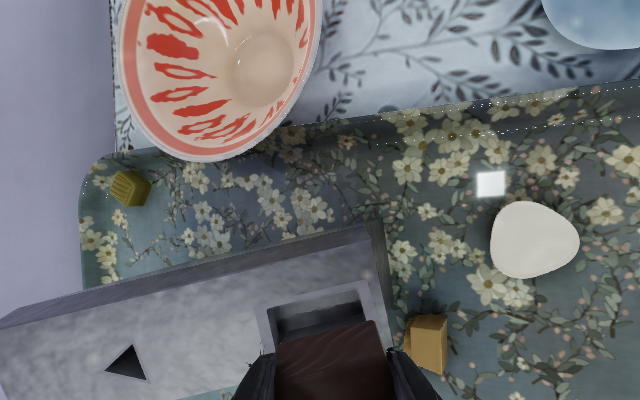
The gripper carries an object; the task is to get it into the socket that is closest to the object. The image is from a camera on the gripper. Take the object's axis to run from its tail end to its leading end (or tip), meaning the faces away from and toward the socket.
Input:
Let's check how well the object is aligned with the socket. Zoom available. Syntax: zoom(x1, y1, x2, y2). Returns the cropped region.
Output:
zoom(210, 160, 450, 400)
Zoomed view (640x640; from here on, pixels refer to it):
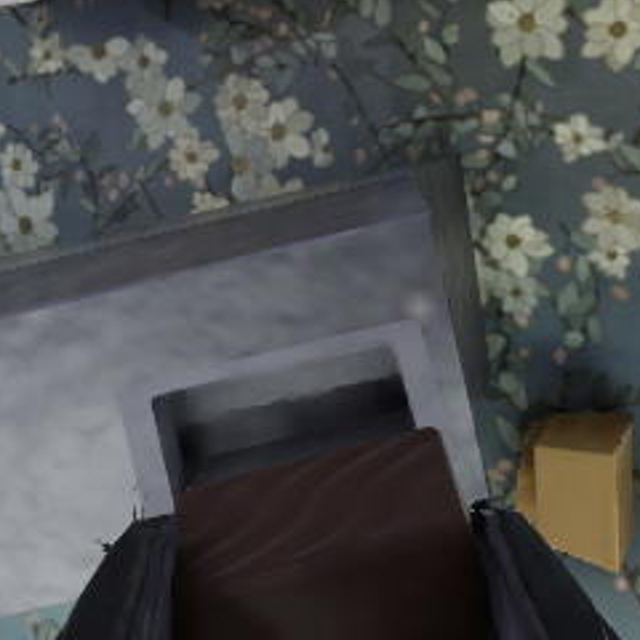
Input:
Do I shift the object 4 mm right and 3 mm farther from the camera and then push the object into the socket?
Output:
Not yet. That move goes the wrong way. Tilt the object's tail end 3° right and 3° farther from the camera, pivoting on its leading end. Roll it 3° clockwise, as seen from its tail end. Move the object 4 mm left and 3 mm farther from the camera. Then slide it straight in.
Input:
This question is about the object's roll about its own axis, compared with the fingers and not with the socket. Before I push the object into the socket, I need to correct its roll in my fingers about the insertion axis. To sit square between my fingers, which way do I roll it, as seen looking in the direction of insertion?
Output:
Clockwise
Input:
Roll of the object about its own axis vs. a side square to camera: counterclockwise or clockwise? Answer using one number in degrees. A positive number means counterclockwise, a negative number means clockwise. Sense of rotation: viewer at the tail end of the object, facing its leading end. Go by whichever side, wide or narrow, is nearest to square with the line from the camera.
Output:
14
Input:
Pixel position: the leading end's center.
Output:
x=323, y=505
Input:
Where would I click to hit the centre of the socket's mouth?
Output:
x=285, y=426
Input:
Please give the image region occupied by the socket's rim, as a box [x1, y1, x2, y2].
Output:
[143, 337, 424, 513]
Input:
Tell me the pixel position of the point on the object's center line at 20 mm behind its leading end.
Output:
x=326, y=623
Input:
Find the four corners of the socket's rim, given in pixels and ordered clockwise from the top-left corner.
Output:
x=143, y=398, x=397, y=337, x=424, y=453, x=177, y=513
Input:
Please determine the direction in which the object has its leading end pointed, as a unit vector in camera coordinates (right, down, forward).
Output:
[0.02, -0.14, 0.99]
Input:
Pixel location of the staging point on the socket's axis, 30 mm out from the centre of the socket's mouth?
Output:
x=294, y=569
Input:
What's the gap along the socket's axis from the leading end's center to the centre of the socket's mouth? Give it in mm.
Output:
23 mm
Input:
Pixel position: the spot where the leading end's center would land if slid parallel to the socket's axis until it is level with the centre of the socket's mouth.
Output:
x=310, y=405
